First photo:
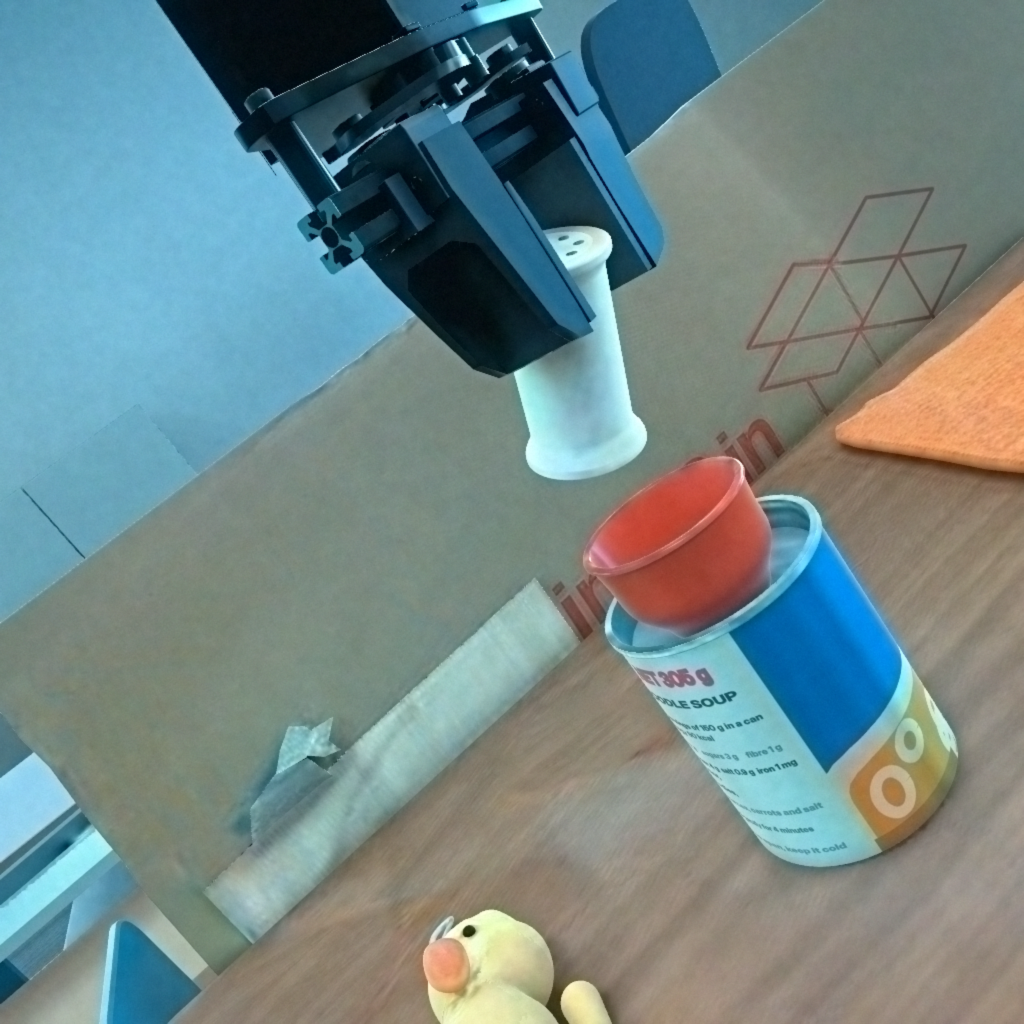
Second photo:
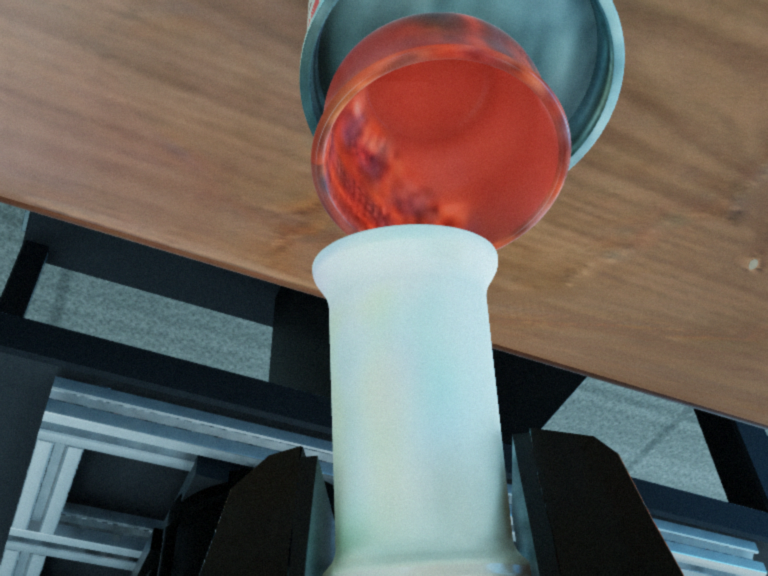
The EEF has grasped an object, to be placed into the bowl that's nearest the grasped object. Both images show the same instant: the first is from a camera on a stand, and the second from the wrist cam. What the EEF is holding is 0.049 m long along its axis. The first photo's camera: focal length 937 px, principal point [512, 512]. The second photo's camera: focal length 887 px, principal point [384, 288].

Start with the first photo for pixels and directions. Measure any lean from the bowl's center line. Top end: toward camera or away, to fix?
away
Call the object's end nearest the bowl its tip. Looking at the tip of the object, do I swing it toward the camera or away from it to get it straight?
Toward
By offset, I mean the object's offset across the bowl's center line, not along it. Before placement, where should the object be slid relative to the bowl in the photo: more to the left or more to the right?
It should be slid more to the right.
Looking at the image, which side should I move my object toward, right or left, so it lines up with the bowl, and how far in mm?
Right, 5.5 mm
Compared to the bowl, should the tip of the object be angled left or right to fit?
Right.
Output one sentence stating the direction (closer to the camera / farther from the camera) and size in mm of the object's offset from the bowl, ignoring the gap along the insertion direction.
The object is 5.8 mm closer to the camera.
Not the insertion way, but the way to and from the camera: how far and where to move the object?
5.8 mm farther from the camera
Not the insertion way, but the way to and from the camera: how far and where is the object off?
5.8 mm too close to the camera
